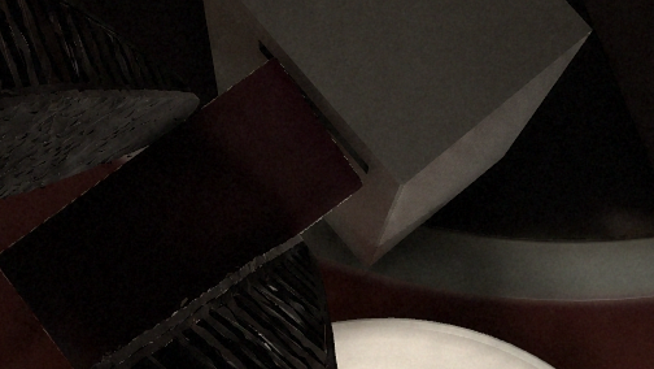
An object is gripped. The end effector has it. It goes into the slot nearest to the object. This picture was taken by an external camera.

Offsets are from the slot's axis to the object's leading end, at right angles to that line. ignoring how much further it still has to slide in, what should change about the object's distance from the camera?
make it farther

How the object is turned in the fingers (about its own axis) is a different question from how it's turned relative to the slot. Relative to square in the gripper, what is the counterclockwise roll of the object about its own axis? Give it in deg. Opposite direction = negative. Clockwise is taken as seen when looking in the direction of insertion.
-11

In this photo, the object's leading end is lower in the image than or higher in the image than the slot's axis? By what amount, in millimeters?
3 mm lower

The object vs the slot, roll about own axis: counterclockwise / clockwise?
clockwise

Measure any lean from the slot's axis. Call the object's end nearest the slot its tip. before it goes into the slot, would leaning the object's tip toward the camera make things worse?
no

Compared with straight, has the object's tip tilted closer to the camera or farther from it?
Farther from the camera.
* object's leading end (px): (319, 121)
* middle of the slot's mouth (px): (312, 106)
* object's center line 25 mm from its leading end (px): (197, 209)
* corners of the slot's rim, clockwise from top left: (258, 38), (369, 167), (367, 174), (259, 49)
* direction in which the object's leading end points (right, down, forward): [0.79, -0.58, 0.20]
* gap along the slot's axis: 2 mm
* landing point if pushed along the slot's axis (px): (327, 114)
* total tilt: 5°
